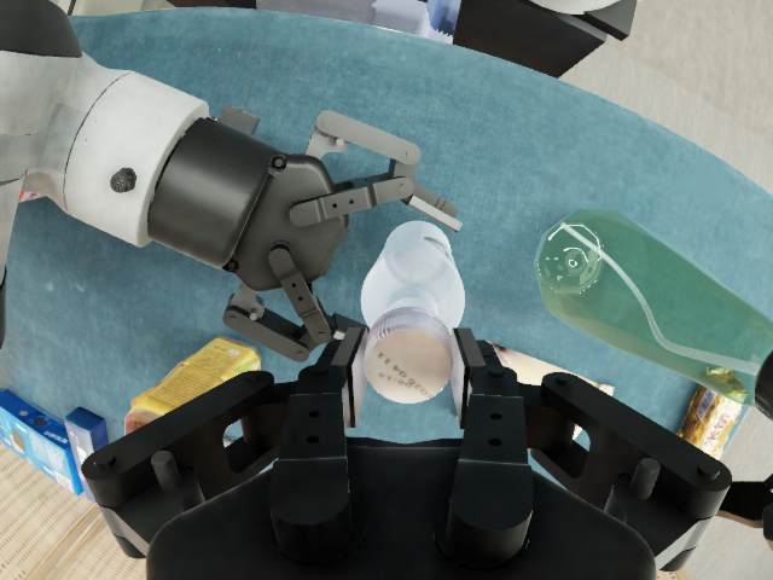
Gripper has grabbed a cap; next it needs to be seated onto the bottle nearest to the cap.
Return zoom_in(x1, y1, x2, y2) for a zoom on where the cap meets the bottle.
zoom_in(330, 270, 460, 400)
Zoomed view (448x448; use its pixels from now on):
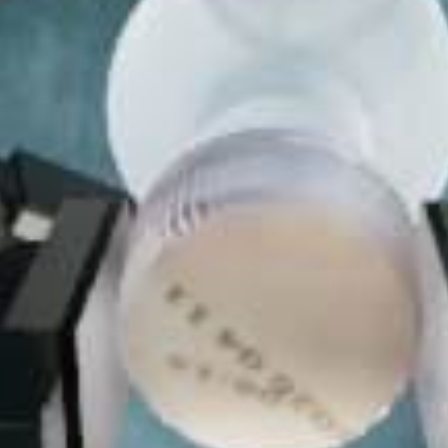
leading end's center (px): [273, 262]
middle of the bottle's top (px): [277, 187]
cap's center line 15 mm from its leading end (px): [272, 324]
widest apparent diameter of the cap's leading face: 289 px
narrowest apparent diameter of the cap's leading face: 259 px
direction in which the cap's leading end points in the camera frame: [0.06, -0.30, 0.95]
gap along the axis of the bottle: 0.028 m
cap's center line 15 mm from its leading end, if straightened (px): [269, 317]
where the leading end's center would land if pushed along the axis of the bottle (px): [279, 183]
